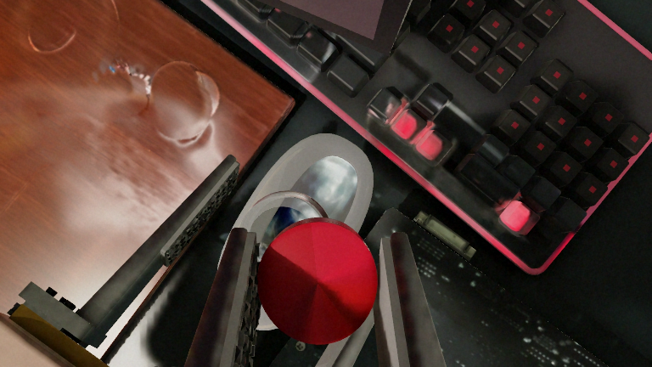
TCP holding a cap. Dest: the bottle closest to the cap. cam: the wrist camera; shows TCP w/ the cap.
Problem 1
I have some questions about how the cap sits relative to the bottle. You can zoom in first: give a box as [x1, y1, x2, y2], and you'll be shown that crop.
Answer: [160, 97, 430, 367]
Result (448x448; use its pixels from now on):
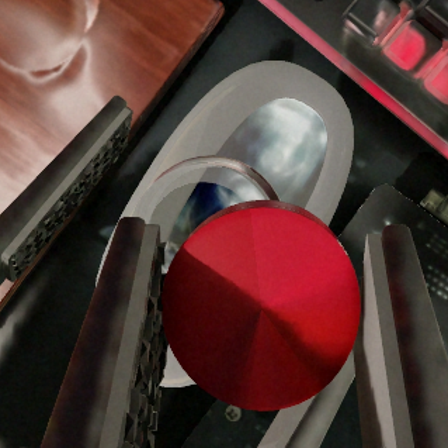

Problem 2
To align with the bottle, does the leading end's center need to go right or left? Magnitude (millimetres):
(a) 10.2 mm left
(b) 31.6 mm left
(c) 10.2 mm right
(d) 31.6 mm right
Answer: a

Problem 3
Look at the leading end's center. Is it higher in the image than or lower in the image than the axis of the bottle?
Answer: Lower

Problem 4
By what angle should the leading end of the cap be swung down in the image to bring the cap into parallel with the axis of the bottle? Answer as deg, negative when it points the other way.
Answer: +1

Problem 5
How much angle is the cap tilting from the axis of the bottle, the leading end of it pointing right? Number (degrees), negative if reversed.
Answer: -1

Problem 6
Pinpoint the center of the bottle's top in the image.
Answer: (202, 238)

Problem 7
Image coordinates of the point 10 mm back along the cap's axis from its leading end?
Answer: (262, 301)

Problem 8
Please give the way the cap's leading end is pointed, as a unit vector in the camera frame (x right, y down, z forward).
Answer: [-0.01, 0.03, 1.00]

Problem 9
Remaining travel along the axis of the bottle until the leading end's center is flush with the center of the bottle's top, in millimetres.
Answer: Can't tell exactly from nearly end-on: probably 0 to 14 mm. A side view would settle it.

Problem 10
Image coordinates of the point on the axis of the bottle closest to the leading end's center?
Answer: (201, 239)

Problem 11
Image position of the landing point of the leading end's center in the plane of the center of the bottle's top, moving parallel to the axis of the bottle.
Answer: (263, 290)
